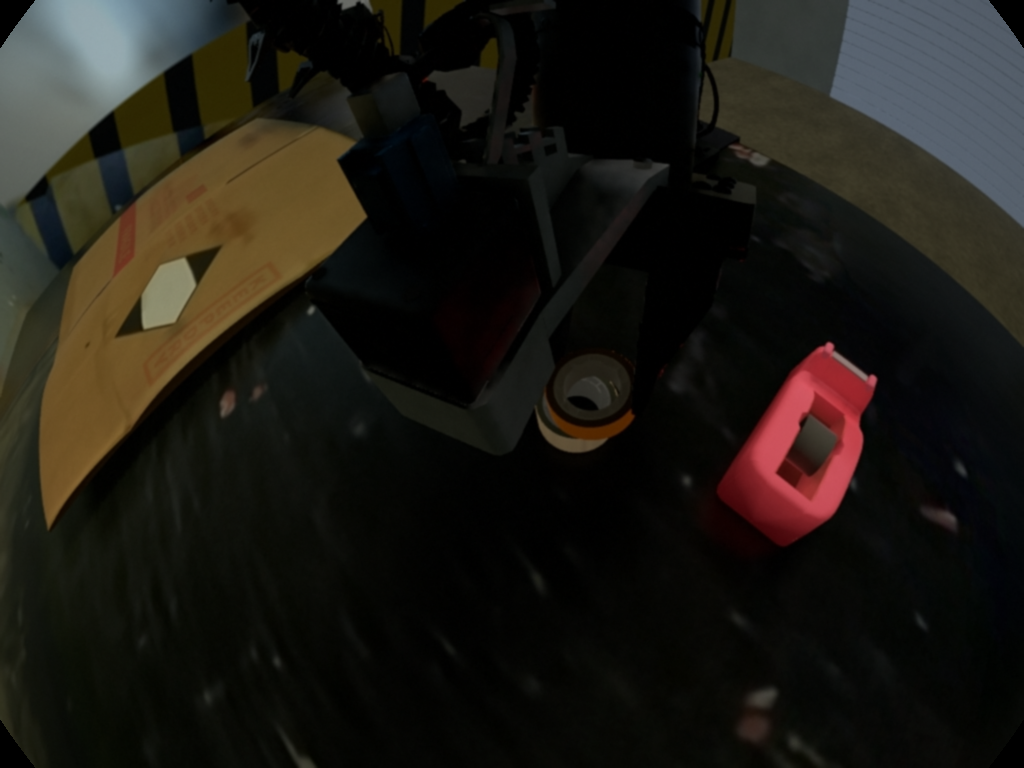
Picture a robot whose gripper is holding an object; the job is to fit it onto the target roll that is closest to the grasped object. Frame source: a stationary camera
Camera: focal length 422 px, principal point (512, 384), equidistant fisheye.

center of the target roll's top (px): (576, 401)
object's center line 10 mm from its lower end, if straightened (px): (593, 388)
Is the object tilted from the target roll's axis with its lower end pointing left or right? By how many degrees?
right, 4.7°
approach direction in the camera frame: [0.14, 0.51, 0.85]
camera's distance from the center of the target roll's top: 21.2 cm
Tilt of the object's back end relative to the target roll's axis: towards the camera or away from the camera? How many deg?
away, 1.6°
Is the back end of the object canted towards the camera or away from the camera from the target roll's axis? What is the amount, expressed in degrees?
away, 1.6°
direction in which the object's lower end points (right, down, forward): [0.22, 0.53, 0.82]
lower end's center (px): (593, 399)
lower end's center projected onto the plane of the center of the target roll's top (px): (592, 411)
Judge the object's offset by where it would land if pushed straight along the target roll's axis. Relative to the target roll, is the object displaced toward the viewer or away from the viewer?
Toward the viewer
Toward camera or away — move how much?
5.8 mm away from the camera.
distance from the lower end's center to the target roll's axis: 9.9 mm
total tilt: 5.0°
